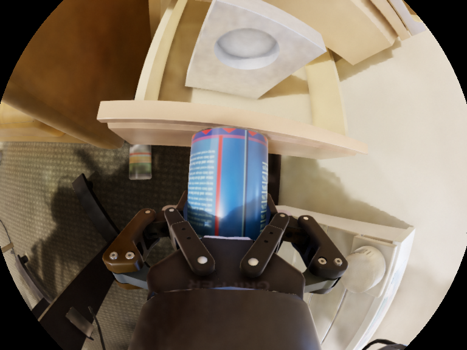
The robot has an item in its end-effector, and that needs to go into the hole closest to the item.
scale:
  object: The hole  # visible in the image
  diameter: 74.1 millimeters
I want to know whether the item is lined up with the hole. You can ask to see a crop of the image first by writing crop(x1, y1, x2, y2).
crop(100, 0, 390, 290)
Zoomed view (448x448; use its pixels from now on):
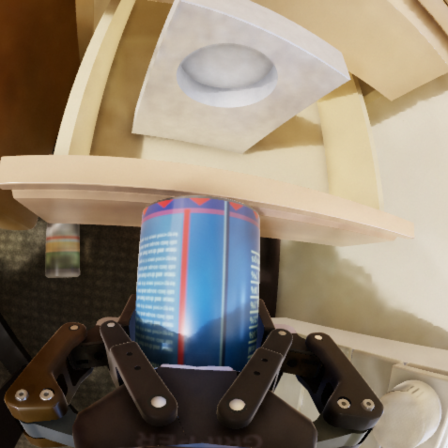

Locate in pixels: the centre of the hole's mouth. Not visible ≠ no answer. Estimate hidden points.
x=227, y=79

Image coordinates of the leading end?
x=201, y=216

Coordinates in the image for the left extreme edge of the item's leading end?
x=144, y=216

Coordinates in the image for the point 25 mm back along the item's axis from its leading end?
x=199, y=255

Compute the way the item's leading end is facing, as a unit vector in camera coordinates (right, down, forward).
[0.04, -0.99, 0.10]

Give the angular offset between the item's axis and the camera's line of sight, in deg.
72

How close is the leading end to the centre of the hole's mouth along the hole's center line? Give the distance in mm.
105.7 mm

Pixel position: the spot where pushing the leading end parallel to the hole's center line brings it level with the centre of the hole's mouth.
x=205, y=87

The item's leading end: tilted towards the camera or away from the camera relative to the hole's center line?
Away

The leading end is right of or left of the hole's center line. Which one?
Left

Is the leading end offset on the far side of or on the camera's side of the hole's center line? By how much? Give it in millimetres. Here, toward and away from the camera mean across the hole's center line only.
9.8 mm to the far side

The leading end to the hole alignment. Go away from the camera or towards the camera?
Towards
